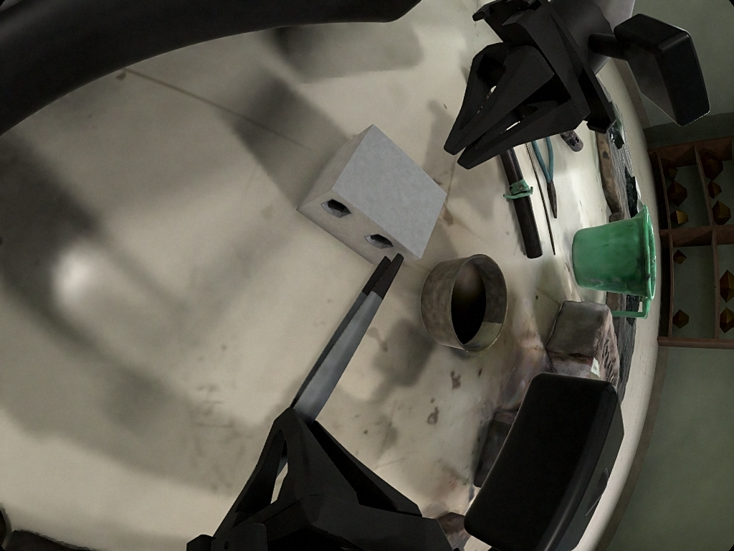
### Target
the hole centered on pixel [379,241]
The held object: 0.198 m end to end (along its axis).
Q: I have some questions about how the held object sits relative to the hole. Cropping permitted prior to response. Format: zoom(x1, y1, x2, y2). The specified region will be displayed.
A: zoom(310, 190, 460, 340)
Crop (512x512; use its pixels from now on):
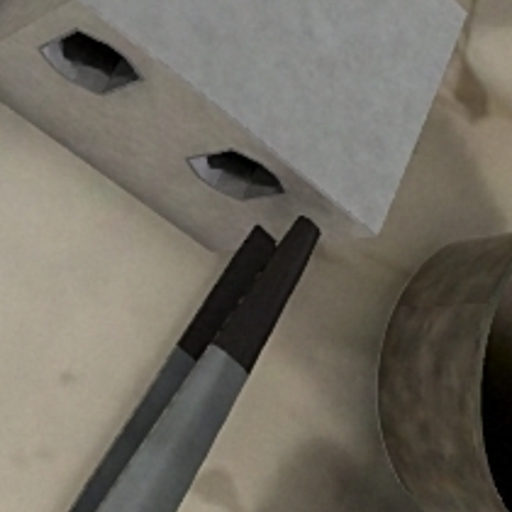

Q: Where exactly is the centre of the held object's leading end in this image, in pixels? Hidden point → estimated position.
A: (287, 228)

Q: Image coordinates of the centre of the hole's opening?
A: (236, 176)

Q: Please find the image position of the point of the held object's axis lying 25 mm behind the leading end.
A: (224, 337)

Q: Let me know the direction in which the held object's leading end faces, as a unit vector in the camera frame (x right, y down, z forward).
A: [0.48, -0.79, 0.38]

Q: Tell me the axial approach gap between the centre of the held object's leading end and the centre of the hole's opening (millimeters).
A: 4.0

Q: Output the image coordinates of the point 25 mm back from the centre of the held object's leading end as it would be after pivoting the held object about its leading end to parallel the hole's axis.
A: (233, 347)

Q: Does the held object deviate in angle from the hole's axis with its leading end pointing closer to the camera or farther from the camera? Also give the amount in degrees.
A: 6.1 degrees farther

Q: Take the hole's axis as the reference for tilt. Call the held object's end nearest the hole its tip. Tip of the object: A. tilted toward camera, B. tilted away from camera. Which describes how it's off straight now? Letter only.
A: B

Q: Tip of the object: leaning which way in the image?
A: Right

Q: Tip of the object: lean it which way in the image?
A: Left

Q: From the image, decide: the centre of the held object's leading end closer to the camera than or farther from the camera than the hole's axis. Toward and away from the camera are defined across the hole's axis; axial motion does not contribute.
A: Farther

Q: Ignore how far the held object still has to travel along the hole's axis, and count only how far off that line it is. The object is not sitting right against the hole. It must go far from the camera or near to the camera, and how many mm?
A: Near to the camera, by 2.9 mm.
